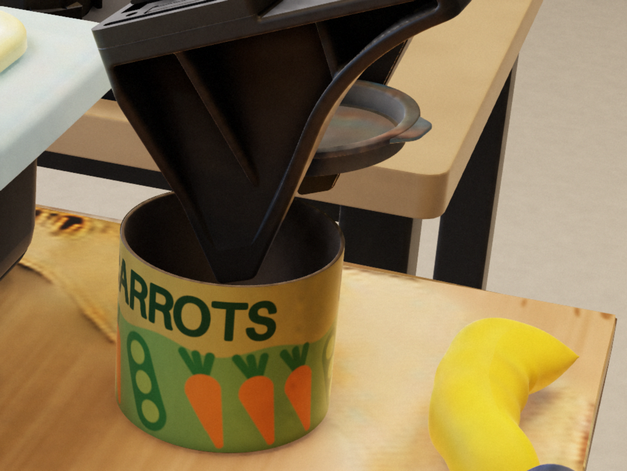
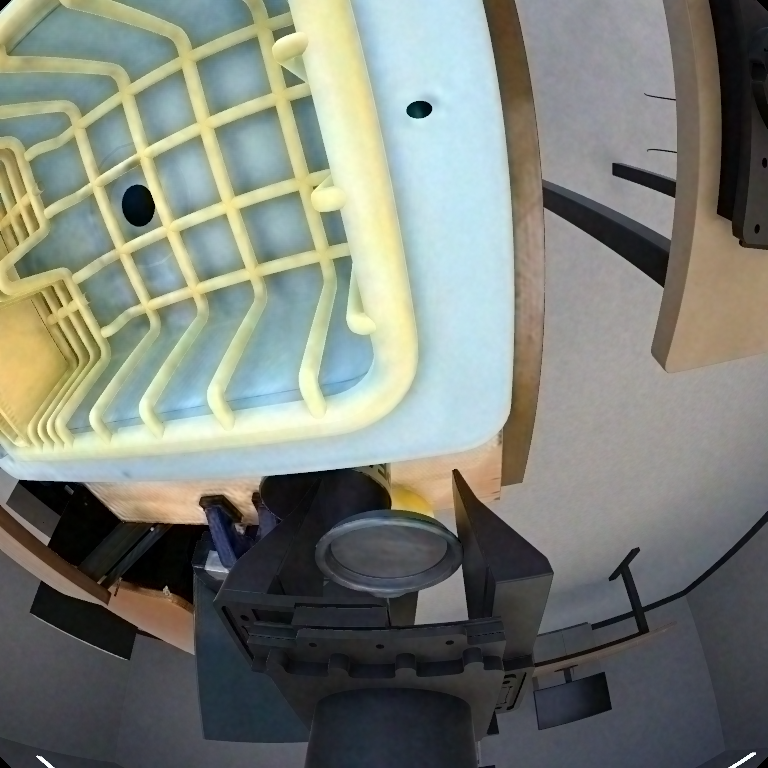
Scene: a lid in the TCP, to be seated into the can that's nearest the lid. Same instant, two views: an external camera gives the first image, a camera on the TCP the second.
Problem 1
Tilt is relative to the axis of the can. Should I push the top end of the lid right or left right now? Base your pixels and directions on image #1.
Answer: Right
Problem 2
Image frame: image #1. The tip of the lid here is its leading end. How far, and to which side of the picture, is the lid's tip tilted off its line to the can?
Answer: 7° to the right
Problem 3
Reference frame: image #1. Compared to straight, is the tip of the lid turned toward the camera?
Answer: Yes
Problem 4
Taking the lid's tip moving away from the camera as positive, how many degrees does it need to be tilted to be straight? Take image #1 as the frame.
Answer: 3°
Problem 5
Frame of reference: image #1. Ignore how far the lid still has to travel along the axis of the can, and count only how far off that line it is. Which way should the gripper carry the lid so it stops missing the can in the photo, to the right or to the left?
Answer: It should carry it to the left.
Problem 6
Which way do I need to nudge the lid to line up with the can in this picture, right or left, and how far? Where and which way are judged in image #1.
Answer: Left, 19.6 mm
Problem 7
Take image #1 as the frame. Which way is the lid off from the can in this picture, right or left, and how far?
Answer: Right, 19.6 mm
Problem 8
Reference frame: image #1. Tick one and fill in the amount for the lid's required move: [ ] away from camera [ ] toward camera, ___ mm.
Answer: Toward camera, 24.8 mm
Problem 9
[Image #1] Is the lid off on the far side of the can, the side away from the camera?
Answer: Yes
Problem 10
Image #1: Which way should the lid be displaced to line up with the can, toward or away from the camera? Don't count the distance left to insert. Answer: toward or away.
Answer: toward
